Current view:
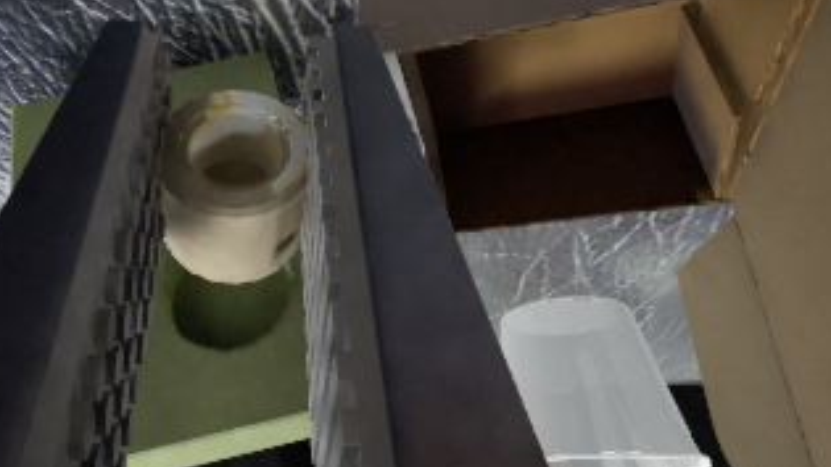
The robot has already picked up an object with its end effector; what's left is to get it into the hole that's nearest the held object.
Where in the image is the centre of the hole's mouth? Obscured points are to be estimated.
(226, 282)

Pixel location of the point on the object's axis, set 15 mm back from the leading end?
(234, 152)

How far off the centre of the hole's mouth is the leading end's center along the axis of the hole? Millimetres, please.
29.6 mm

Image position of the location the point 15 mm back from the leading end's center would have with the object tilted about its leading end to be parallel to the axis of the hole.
(217, 166)

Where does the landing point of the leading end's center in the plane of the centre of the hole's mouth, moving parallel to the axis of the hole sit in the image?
(254, 296)

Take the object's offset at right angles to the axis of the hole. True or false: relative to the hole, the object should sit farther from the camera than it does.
True

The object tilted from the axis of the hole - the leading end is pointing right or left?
Left

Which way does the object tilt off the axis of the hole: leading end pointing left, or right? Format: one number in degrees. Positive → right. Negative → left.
-9

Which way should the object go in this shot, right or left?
It should go left.

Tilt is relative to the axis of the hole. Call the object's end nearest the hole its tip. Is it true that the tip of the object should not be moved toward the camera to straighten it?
Yes
